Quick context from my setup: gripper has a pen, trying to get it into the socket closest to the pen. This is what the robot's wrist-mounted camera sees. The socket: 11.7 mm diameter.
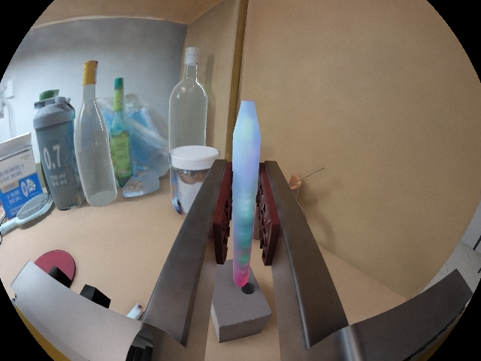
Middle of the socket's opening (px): (248, 288)
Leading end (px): (240, 282)
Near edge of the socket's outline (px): (247, 294)
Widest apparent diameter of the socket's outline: 14 px
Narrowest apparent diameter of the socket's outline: 11 px
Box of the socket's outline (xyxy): [241, 282, 255, 294]
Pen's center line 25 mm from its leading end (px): (241, 267)
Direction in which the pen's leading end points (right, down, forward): [-0.02, 0.85, 0.53]
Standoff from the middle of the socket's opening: 8 mm
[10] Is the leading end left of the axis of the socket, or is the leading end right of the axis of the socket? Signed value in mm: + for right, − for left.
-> -7
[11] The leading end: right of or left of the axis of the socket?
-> Left
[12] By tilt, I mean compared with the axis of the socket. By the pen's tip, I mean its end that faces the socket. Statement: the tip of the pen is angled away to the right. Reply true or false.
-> true
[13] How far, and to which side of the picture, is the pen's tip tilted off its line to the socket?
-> 3° to the right
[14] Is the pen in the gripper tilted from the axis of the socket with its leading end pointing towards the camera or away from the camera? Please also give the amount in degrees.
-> 9 degrees away
